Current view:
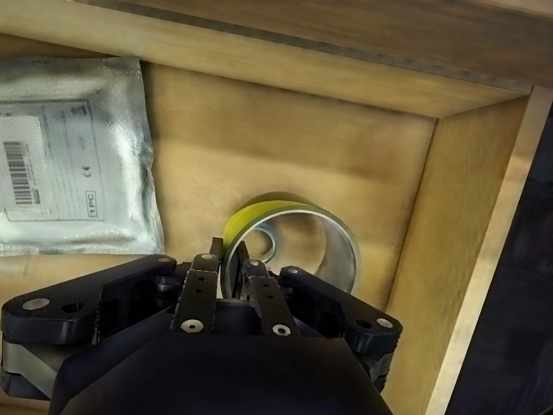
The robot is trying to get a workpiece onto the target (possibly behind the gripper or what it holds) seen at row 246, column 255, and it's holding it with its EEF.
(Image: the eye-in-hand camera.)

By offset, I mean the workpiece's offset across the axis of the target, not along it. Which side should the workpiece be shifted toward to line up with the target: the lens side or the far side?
the far side
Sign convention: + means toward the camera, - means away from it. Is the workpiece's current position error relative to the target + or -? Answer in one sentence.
The error is +.
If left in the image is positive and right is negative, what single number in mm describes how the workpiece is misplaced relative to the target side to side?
-17.6 mm
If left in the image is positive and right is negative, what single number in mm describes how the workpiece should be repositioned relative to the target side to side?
+17.6 mm
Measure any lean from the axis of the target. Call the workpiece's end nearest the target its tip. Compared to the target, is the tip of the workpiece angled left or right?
Left.
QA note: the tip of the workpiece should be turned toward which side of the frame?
Right
